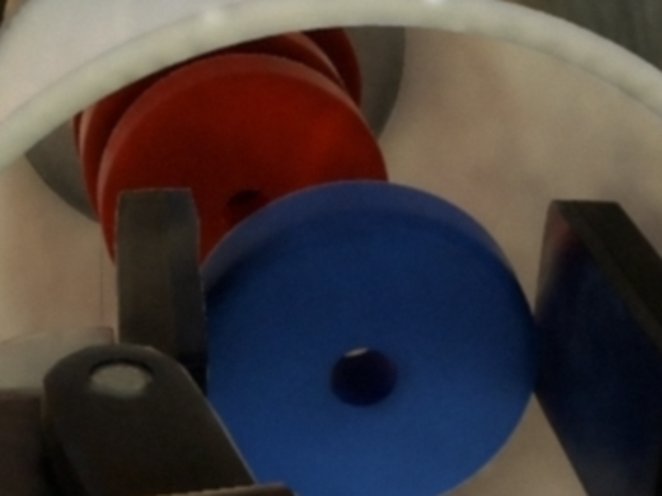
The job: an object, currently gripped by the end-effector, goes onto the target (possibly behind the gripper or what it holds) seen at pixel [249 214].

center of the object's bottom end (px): (349, 327)
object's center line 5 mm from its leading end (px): (356, 352)
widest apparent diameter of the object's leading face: 342 px
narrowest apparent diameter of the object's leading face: 289 px
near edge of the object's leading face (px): (296, 185)
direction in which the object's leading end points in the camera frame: [-0.05, -0.39, 0.92]
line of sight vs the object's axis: 33°
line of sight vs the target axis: 28°
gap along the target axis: 31.4 mm
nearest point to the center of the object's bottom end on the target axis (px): (293, 342)
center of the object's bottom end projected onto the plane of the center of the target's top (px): (297, 201)

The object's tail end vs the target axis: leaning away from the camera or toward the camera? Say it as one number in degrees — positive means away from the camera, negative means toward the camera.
0

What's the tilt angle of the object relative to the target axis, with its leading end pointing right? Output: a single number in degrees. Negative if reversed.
4

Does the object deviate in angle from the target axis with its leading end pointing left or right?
right
